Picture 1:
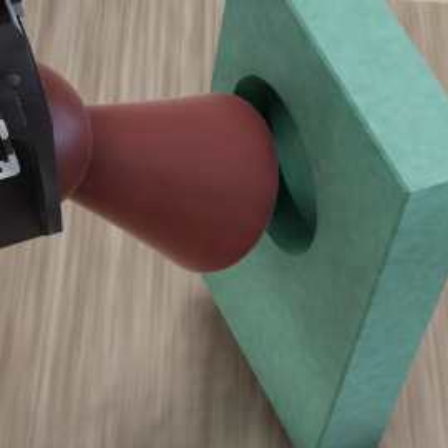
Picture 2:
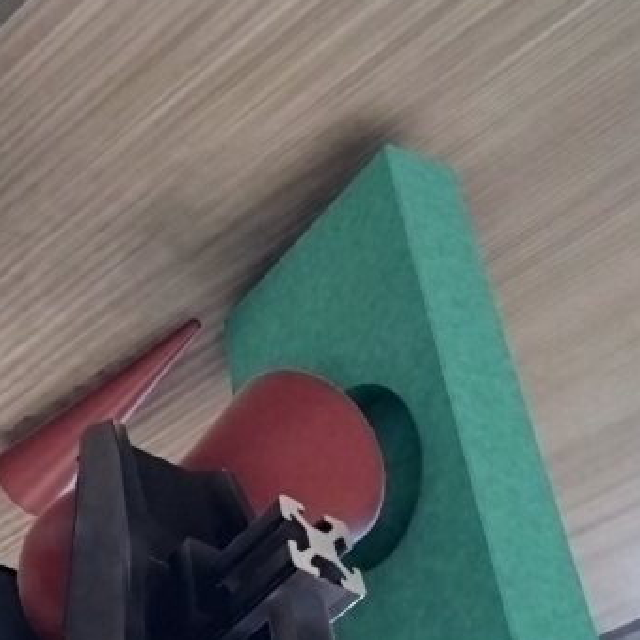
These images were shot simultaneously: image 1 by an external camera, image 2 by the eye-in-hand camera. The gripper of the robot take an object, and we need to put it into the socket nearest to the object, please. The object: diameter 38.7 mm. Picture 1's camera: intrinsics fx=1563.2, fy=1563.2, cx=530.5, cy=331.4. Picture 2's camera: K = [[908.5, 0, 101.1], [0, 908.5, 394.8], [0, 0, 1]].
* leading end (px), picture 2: (306, 456)
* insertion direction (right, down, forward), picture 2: [0.92, 0.18, 0.36]
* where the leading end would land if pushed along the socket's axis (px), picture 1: (269, 170)
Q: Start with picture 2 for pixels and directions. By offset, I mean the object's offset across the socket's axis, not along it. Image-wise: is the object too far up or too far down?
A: Too far up
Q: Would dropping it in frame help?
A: Yes
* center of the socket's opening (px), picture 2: (354, 477)
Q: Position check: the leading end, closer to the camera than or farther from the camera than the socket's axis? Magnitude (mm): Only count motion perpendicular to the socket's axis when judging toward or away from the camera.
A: 0 mm
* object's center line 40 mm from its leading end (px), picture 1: (65, 156)
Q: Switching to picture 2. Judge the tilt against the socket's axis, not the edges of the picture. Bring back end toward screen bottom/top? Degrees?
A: Toward screen top, 26°
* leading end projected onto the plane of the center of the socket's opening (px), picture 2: (355, 465)
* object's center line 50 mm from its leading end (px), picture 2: (128, 551)
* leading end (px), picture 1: (217, 184)
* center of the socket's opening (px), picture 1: (272, 166)
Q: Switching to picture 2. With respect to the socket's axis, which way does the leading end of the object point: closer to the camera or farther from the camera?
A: farther
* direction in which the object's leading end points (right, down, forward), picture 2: [0.75, -0.28, 0.60]
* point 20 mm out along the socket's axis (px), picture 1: (186, 190)
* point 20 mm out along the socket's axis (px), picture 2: (273, 462)
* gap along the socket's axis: 12 mm
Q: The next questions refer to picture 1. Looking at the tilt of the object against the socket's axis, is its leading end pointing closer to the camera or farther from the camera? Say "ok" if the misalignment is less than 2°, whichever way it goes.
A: farther
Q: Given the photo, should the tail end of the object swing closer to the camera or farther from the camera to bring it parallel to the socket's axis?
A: farther
